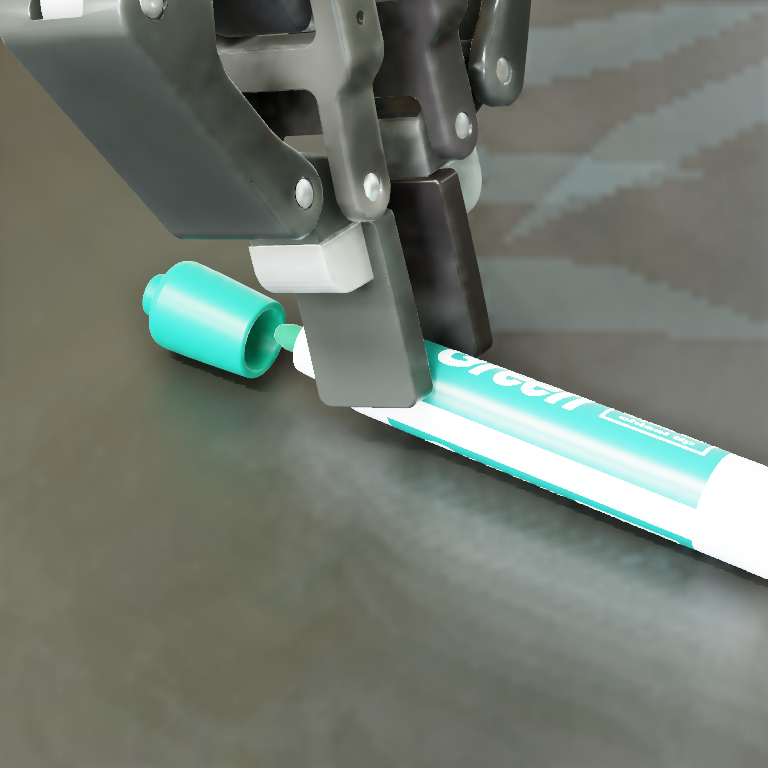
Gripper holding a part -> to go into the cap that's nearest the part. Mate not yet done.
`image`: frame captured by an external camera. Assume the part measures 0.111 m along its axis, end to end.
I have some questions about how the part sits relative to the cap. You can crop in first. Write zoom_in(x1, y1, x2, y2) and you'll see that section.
zoom_in(190, 260, 340, 410)
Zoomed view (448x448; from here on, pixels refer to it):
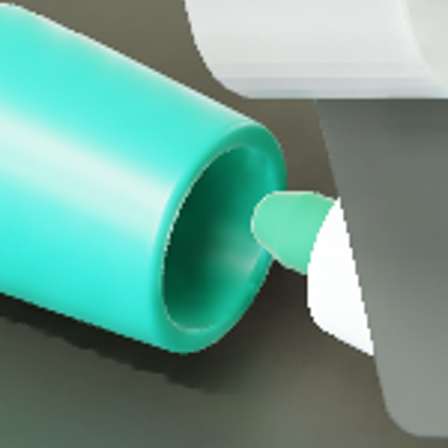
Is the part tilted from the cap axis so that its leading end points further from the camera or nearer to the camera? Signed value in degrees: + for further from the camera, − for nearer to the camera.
-1
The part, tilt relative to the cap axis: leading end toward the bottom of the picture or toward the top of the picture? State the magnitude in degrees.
up, 1°
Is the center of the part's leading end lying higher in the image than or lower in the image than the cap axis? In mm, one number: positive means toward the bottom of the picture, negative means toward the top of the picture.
-2
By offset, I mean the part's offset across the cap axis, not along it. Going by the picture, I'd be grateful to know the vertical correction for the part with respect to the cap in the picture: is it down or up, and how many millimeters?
Down, 2 mm
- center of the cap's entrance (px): (220, 238)
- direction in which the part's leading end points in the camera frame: [-0.84, -0.33, 0.43]
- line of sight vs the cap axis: 61°
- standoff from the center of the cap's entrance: 2 mm
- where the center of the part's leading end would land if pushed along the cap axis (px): (234, 204)
